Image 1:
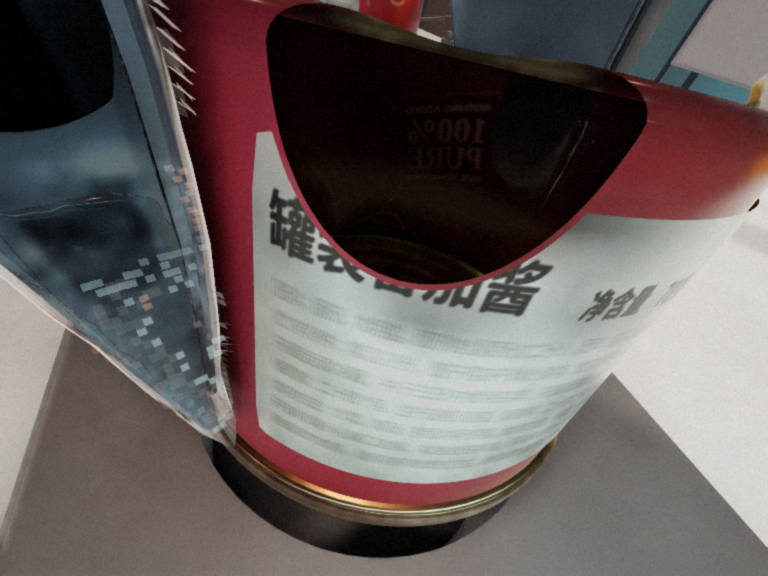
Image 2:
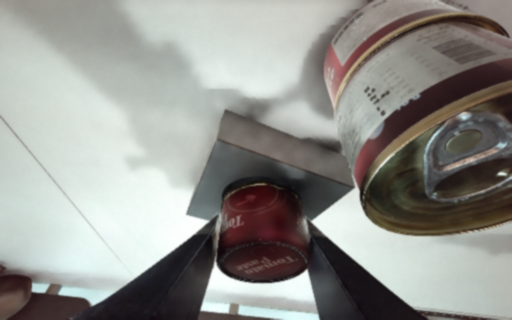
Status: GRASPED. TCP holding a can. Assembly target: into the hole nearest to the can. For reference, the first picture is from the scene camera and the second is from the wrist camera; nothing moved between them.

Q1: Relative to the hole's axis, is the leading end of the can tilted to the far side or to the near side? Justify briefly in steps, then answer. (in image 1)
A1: Leading end at (384, 334)
30 mm back along its center line: (435, 140)
If it were straight, that would be at (444, 153)
The difference has a component of 11.4 px to the far side
At about 3.29 px/mm, that's 11.4 / 3.29 = 3.5 mm
Its rear end leans asin(3.5 / 30) = 7° that way, so its leading end points to the near side
Final answer: near side
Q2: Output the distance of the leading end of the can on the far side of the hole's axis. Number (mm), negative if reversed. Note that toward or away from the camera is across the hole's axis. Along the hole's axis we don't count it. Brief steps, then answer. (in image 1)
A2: Image 1: leading end at (384, 334), hole at (376, 352)
Image 2: leading end at (261, 207), hole at (261, 201)
Let g be the gap along the axis, d the offset away from image 1's camera, and s the offset to the right in image 1
s ≈ 0.3 mm
In image 1 it looks 3.1 mm out along the axis: 0.6 g + 0.8 d = 3.1
In image 2 it looks 3.9 mm out along the axis: 0.84 g - 0.3 d + 0.46 s = 3.9
Solving: g = 4.6 mm, d = 0.4 mm
Final answer: 0.4
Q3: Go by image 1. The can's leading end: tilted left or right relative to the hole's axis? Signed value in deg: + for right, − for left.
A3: 3
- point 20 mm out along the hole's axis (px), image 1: (406, 263)
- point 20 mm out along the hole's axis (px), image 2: (259, 228)
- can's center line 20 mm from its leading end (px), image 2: (262, 234)
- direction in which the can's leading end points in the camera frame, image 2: [-0.01, -0.65, 0.76]
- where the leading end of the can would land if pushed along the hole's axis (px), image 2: (261, 201)
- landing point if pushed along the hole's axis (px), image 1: (378, 351)
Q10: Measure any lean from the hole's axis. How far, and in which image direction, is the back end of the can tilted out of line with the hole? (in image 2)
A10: 4° to the right
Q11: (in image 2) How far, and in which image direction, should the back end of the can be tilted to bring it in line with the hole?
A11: 4° to the left
